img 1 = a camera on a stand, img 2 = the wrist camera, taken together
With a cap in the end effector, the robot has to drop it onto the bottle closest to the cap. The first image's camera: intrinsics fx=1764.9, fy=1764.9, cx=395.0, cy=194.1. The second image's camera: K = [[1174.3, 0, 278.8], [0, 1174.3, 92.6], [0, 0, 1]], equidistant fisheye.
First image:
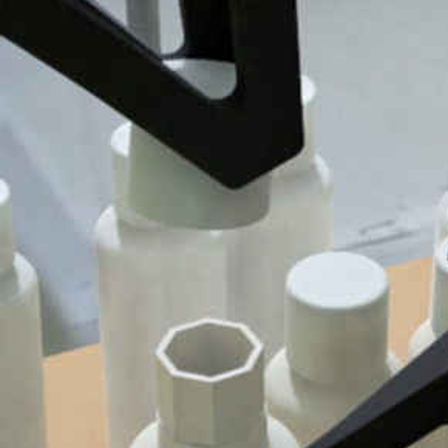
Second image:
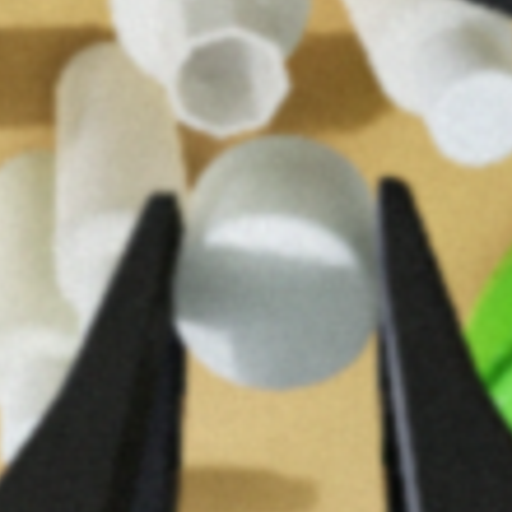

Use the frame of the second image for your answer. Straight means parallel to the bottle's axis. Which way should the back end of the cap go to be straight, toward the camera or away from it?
Away from the camera, by 9.9°.
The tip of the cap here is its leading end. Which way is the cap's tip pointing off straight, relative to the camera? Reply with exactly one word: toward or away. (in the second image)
away
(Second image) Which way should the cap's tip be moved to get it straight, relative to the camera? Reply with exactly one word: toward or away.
toward
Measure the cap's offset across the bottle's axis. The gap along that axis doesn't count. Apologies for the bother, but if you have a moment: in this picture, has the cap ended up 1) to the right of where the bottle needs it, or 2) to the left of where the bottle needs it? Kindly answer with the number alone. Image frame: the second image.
1
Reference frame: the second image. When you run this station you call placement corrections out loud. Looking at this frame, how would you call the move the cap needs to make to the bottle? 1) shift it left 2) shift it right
1
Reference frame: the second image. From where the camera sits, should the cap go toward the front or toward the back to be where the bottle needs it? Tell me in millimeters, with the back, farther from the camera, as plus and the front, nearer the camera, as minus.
-2.6 mm
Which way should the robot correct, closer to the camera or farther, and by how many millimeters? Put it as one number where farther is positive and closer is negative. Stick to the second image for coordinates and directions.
-2.6 mm
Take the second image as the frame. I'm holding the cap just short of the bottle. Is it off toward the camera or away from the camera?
It's off away from the camera.
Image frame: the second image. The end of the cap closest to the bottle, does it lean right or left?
It leans right.
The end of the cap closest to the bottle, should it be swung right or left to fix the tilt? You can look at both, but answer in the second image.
It should be swung left.
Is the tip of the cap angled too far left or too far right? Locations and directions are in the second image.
Too far right
